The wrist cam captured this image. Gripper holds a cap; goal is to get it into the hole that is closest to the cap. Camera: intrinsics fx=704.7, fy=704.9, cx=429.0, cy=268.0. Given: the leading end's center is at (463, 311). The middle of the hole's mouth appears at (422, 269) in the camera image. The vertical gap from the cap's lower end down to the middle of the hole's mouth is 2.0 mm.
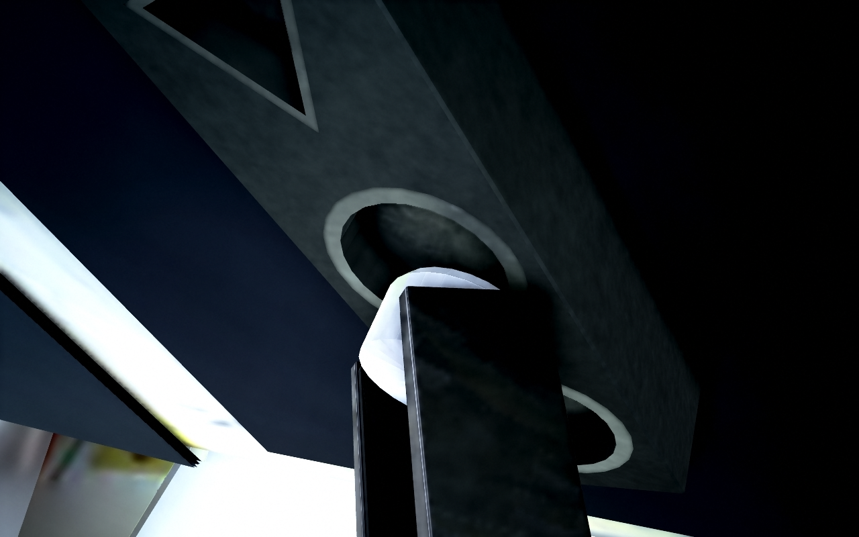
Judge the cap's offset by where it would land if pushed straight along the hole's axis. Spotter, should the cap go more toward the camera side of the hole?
Yes
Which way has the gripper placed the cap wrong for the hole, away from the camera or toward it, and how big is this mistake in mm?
Away from the camera, 4.0 mm.
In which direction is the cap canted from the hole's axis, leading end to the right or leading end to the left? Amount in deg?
0°
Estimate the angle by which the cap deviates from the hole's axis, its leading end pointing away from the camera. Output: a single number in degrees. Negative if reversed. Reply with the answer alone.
-4
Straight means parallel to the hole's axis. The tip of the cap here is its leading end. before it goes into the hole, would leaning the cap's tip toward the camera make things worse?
yes
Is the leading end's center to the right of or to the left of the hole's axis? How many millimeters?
10.2 mm right
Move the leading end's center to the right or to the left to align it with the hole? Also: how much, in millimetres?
10.2 mm left
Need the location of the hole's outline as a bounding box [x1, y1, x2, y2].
[340, 203, 509, 326]
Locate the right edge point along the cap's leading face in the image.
(530, 342)
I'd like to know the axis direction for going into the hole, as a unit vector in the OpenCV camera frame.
[0.35, -0.73, 0.58]
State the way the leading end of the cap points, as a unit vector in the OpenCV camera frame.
[0.37, -0.76, 0.53]
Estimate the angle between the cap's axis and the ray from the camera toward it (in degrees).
60
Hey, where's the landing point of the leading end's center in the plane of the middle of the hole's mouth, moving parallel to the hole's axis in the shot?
(466, 303)
